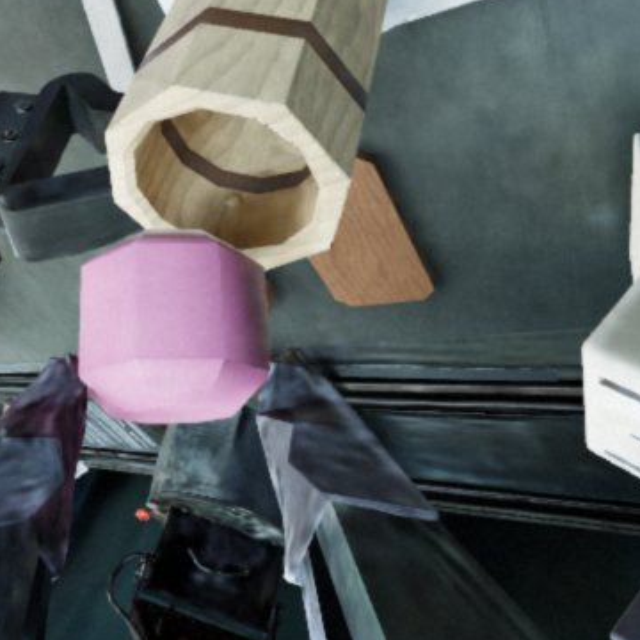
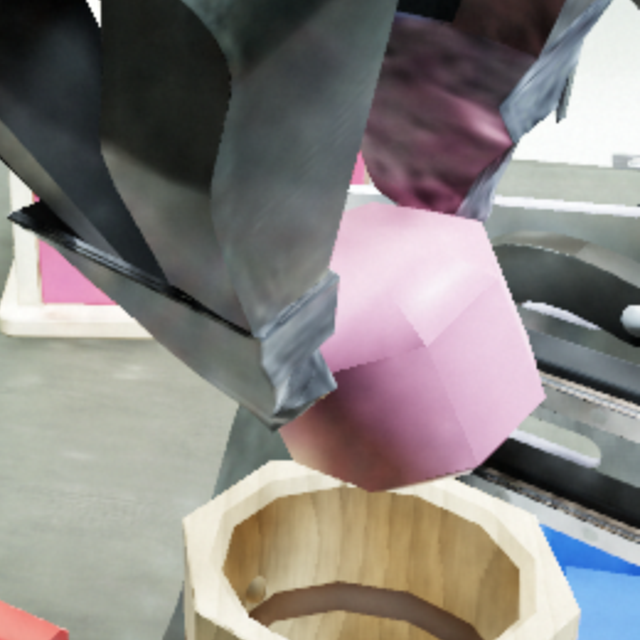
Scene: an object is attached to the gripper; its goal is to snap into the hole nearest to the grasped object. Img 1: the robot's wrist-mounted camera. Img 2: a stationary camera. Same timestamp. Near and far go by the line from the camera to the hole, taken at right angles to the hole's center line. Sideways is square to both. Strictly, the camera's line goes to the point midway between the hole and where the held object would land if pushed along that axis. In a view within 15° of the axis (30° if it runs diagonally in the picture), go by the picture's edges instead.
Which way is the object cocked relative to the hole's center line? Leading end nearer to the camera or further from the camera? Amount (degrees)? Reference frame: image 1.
10 deg nearer

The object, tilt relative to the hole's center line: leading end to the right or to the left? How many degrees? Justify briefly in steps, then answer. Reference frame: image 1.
Leading end at (170, 254)
20 mm back along its center line: (173, 378)
If it were straight, that would be at (128, 362)
The difference has a component of 48.2 px to the right
At about 6.93 px/mm, that's 48.2 / 6.93 = 7.0 mm
Its back end leans asin(7.0 / 20) = 20° that way, so its leading end points to the left
=> 20 deg left

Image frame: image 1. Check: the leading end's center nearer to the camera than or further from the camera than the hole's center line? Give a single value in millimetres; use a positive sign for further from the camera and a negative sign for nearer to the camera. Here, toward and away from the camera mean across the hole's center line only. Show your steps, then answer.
Image 1: leading end at (170, 254), hole at (221, 191)
Image 2: leading end at (423, 429), hole at (370, 562)
Let g be the gap along the axis, d the offset away from image 1's camera, and s the offset to the right in image 1
s ≈ -4.3 mm
In image 1 it looks 11.9 mm out along the axis: 0.75 g + 0.67 d + 0.02 s = 11.9
In image 2 it looks 5.0 mm across the axis (right is positive): -0.7 d - 0.71 s = 5.0
Solving: g = 18.5 mm, d = -2.8 mm
=> -2.8

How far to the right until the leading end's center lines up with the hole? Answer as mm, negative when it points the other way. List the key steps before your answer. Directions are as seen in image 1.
Leading end at (170, 254), hole at (221, 191)
Gap along the axis ≈ 18.4 mm
Pushed straight in, it lands at (201, 173)
Its miss has a component of 24.8 px to the left
Scale that way ≈ 5.72 px/mm
Offset = 24.8 / 5.72 = 4.3 mm
=> 4.3

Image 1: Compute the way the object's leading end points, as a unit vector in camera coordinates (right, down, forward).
[-0.02, -0.93, 0.36]

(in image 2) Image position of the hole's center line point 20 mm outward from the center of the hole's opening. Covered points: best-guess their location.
(377, 419)

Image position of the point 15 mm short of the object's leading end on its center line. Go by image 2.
(377, 327)

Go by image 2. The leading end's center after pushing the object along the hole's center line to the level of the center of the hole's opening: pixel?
(415, 561)
